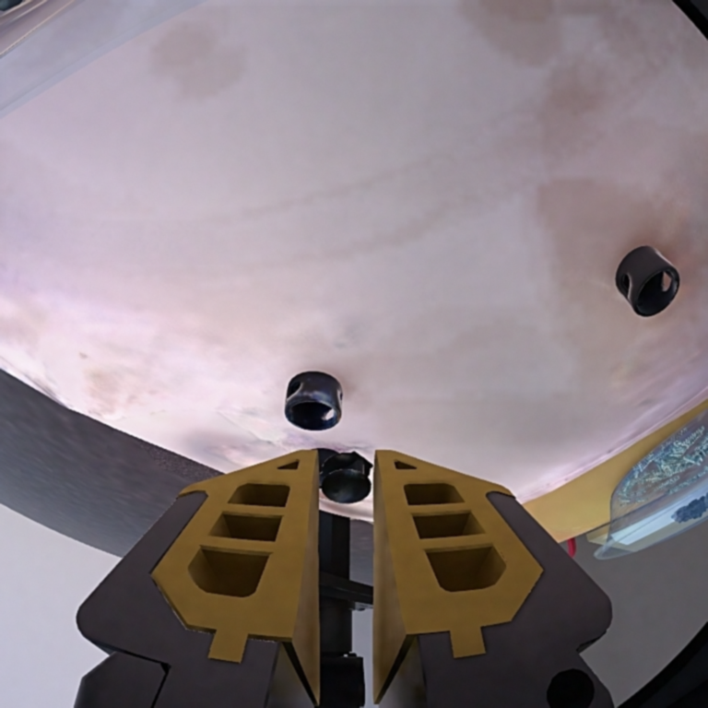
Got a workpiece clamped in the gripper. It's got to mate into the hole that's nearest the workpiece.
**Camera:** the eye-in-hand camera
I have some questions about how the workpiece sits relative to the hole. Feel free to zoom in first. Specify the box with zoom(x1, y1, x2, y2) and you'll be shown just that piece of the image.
zoom(290, 350, 470, 530)
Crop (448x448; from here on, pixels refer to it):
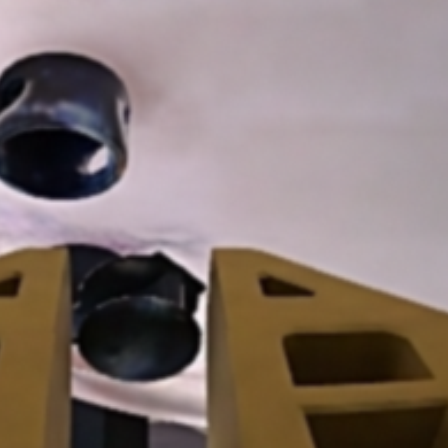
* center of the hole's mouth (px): (55, 164)
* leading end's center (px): (139, 294)
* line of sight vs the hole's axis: 55°
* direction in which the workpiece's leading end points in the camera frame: [-0.01, -0.49, 0.87]
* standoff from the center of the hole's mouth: 12.9 mm
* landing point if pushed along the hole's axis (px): (140, 197)
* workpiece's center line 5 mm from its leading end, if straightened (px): (138, 335)
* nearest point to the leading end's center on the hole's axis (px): (47, 264)
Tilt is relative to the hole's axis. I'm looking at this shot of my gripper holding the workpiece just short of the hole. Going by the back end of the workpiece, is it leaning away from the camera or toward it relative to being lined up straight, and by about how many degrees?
Toward the camera, 16°
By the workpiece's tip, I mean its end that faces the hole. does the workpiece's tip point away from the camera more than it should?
yes
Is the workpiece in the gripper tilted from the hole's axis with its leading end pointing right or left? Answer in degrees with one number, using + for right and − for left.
0
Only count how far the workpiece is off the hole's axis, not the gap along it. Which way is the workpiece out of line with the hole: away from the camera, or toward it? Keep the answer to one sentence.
It is out of line away from the camera.
